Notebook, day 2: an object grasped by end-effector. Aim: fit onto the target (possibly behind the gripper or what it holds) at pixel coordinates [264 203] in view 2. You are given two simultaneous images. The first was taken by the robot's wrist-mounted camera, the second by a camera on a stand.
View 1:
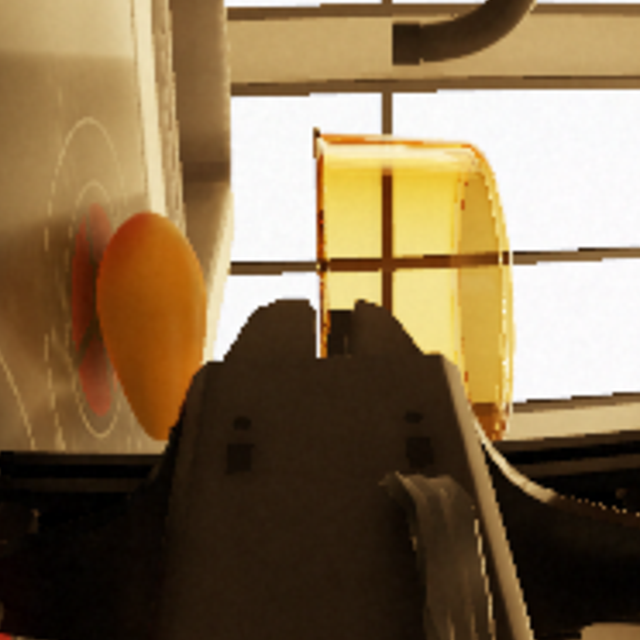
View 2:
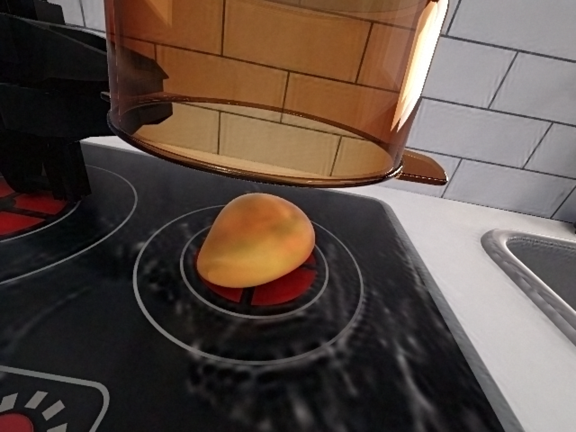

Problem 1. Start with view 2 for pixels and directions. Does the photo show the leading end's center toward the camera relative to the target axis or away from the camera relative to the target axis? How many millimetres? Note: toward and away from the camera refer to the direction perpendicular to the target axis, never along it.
Toward, 0.5 mm
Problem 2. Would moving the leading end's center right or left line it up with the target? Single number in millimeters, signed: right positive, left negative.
+2.4
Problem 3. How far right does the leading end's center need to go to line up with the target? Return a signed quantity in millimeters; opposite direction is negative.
+2.4
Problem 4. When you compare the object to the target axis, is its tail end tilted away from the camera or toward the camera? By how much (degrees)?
Toward, 0.2°
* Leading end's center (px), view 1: (318, 311)
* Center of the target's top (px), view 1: (205, 307)
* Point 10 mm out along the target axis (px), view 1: (247, 306)
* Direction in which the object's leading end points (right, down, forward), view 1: [-1.00, 0.03, -0.05]
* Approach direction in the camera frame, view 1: [-1.00, 0.03, -0.05]
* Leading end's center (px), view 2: (266, 130)
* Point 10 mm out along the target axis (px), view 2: (267, 178)
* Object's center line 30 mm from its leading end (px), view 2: (281, 15)
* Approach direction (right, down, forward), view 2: [-0.17, 0.85, 0.50]
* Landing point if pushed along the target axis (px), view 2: (257, 202)
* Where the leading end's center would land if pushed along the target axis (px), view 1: (204, 315)
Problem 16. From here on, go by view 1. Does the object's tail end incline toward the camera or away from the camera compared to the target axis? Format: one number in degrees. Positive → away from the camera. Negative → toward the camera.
+0.1
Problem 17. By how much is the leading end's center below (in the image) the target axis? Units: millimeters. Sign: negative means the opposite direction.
+1.7
